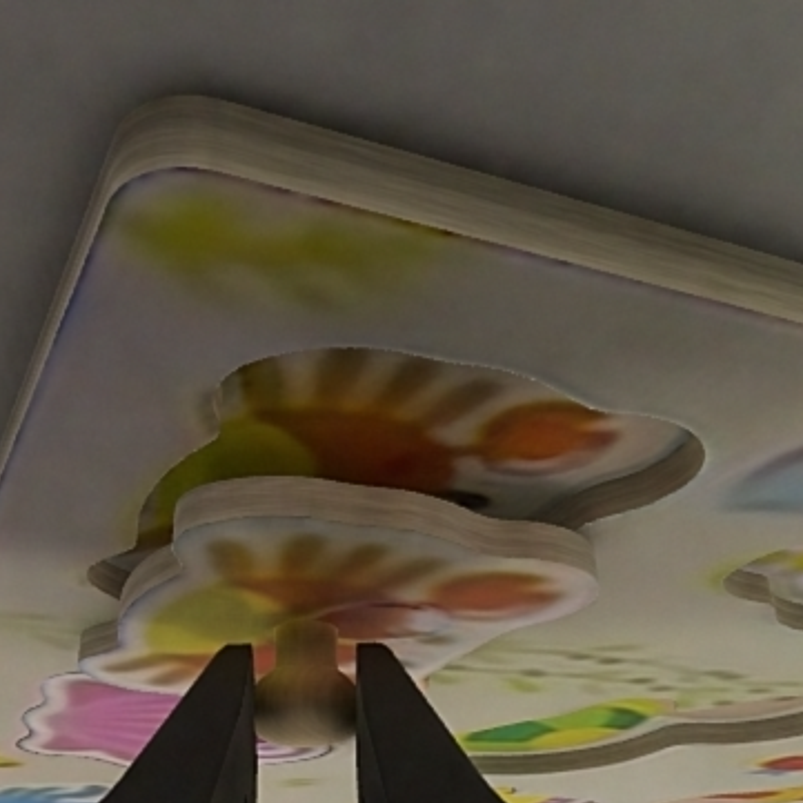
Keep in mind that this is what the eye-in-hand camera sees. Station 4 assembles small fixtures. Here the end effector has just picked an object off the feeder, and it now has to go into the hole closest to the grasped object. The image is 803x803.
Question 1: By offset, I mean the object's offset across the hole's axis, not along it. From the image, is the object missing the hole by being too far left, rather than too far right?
Yes
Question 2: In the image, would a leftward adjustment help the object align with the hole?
No
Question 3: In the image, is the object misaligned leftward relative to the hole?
Yes
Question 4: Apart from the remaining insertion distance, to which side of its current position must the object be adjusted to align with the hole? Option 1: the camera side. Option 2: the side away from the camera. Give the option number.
1
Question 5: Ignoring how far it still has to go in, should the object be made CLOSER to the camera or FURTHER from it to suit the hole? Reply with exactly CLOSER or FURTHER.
CLOSER
